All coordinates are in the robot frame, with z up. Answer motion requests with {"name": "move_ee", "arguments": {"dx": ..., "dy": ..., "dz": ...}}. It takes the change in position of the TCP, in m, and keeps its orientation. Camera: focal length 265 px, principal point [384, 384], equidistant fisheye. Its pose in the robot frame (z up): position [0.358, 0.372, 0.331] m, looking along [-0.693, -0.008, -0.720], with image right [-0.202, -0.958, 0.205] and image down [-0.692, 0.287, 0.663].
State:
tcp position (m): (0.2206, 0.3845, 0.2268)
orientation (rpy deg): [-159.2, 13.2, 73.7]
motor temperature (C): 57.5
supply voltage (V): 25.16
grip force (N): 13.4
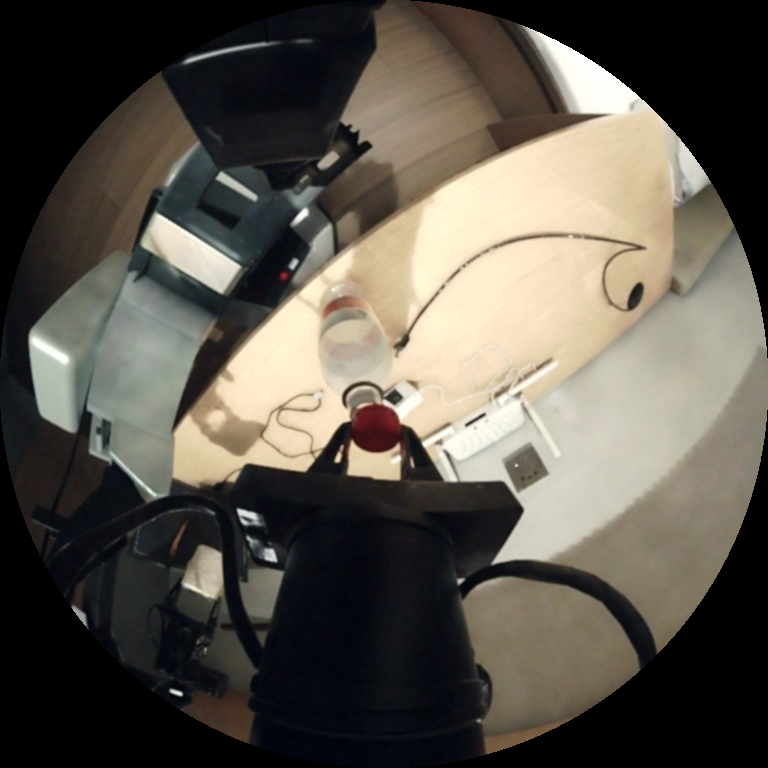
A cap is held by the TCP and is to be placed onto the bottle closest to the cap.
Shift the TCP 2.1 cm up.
{"name": "move_ee", "arguments": {"dx": 0.0000, "dy": 0.0000, "dz": 0.0210}}
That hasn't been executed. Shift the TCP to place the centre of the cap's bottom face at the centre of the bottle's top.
{"name": "move_ee", "arguments": {"dx": -0.0098, "dy": 0.0068, "dz": -0.0166}}
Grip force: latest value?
13.4 N
